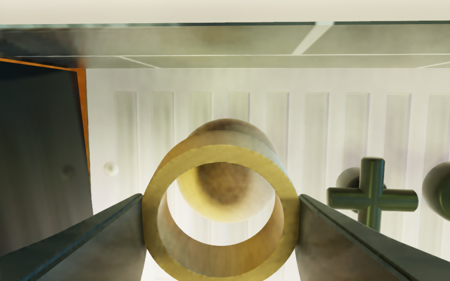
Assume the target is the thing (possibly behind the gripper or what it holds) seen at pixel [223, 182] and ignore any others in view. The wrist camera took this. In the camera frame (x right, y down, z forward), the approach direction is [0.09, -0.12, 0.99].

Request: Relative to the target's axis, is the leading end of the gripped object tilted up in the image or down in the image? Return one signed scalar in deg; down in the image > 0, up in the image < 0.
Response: -8
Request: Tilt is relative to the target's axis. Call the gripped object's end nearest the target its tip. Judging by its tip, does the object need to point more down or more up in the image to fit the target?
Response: down
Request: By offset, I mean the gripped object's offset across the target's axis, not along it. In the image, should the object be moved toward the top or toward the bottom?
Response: Top
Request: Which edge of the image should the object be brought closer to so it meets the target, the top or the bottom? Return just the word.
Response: top
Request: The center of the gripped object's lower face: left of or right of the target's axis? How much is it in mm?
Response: right, 0.7 mm
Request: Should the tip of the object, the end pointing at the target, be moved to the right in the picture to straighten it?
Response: Yes
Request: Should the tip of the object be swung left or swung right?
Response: It should be swung right.
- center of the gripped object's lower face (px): x=221, y=197
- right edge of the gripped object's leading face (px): x=290, y=196
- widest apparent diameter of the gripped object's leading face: 139 px
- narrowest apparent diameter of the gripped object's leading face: 128 px
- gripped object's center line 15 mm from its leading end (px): x=220, y=221
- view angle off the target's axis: 15 degrees
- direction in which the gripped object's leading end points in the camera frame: [-0.01, -0.25, 0.97]
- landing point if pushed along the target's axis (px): x=225, y=185
